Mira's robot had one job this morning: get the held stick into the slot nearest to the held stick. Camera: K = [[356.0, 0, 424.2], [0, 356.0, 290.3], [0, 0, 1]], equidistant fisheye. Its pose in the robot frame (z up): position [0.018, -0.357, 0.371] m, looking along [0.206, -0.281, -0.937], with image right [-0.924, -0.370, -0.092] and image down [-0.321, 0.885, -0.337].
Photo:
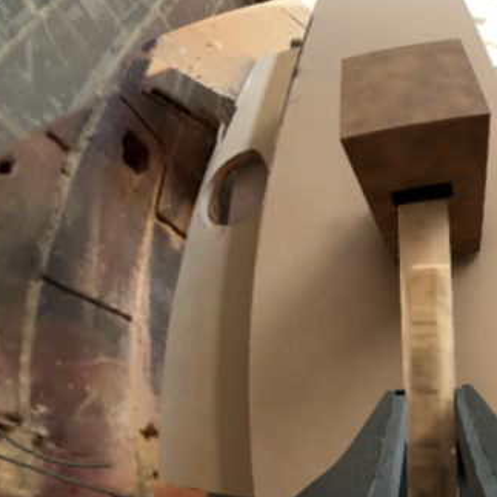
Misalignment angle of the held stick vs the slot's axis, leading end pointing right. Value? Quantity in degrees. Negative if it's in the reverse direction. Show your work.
Leading end at (423, 202)
50 mm back along its center line: (431, 349)
If it were straight, that would be at (446, 347)
The difference has a component of 15.1 px left
At about 3.47 px/mm, that's 15.1 / 3.47 = 4.4 mm
Its rear end leans asin(4.4 / 50) = 5° that way, so its leading end points right
So: 5

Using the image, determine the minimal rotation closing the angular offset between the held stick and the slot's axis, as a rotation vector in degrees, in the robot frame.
[0, 0, 5]

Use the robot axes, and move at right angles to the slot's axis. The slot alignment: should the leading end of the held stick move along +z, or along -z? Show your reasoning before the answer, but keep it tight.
Move right ≈ -0.2 mm, along [-0.87, -0.49, 0.00]
Move farther from the camera ≈ -1.9 mm, along [0.00, 0.00, -1.00]
z: -0.2 × 0.0 + -1.9 × -1.0 = 1.9 mm
So: +z

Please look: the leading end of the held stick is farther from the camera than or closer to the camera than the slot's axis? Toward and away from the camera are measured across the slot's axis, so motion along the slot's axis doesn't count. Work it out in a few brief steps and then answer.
Leading end at (423, 202), slot at (422, 194)
Gap along the axis ≈ 2.3 mm
Pushed straight in, it lands at (423, 197)
Its miss has a component of 3.2 px farther from the camera
Scale that way ≈ 1.68 px/mm
Offset = 3.2 / 1.68 = 1.9 mm
So: farther

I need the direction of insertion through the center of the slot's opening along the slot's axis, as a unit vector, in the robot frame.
[0.49, -0.87, 0.00]

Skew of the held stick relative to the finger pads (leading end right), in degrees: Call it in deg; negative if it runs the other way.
0

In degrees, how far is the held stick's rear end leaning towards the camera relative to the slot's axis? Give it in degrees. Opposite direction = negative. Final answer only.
0

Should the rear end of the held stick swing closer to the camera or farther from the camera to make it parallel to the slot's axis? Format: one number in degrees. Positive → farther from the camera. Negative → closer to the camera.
0

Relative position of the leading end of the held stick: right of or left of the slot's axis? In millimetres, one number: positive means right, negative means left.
0.2
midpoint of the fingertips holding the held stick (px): (430, 405)
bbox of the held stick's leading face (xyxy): [399, 197, 447, 207]
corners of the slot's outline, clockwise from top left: (388, 192), (452, 181), (453, 196), (393, 206)
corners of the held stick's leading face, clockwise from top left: (399, 201), (447, 197), (447, 204), (401, 207)
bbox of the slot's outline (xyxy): [388, 181, 453, 206]
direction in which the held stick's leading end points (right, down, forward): [-0.05, -0.94, 0.33]
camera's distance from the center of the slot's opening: 12.2 cm
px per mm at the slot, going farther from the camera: 1.7
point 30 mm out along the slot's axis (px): (434, 274)
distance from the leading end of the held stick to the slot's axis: 1.9 mm
